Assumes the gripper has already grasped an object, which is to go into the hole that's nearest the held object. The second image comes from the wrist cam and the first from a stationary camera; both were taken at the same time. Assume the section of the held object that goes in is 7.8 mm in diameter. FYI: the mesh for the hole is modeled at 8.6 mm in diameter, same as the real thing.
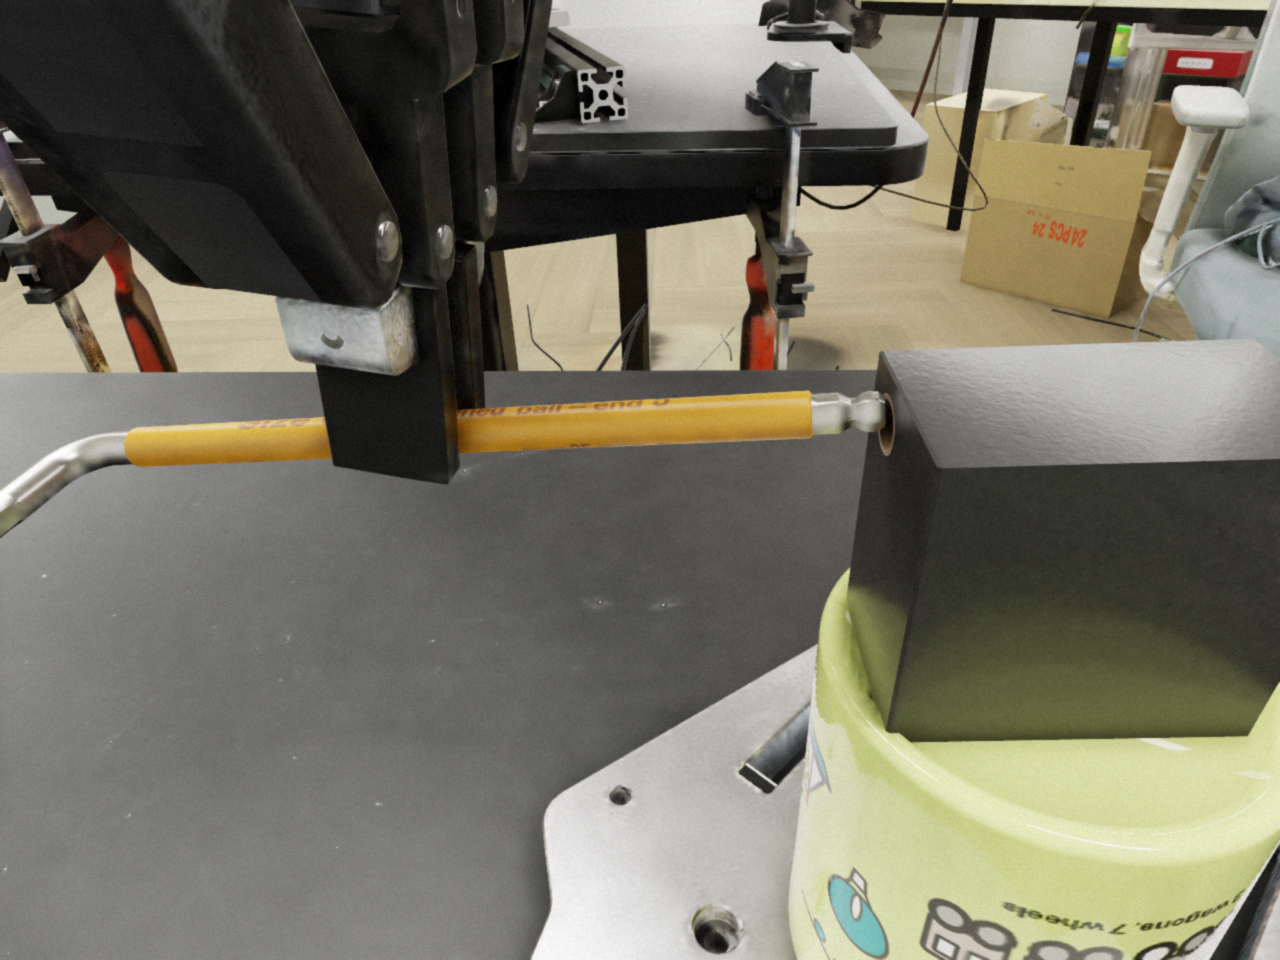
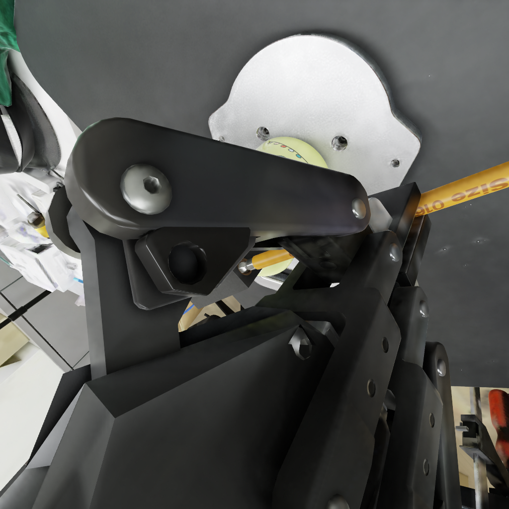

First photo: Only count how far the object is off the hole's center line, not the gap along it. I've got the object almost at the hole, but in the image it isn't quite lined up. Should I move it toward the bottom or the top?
bottom

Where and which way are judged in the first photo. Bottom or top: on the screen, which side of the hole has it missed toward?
top

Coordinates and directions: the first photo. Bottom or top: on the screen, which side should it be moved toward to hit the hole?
bottom

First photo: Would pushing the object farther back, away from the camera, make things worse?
No

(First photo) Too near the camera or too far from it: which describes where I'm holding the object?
Too near the camera.

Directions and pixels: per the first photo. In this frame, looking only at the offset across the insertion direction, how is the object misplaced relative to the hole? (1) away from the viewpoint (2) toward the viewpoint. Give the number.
2

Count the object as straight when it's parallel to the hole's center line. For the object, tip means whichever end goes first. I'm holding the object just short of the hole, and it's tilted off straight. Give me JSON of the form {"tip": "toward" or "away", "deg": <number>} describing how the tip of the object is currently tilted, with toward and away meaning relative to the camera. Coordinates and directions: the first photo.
{"tip": "toward", "deg": 10.6}

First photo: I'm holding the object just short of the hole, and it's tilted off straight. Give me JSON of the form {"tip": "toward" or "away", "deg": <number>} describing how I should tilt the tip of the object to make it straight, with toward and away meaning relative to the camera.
{"tip": "away", "deg": 10.6}
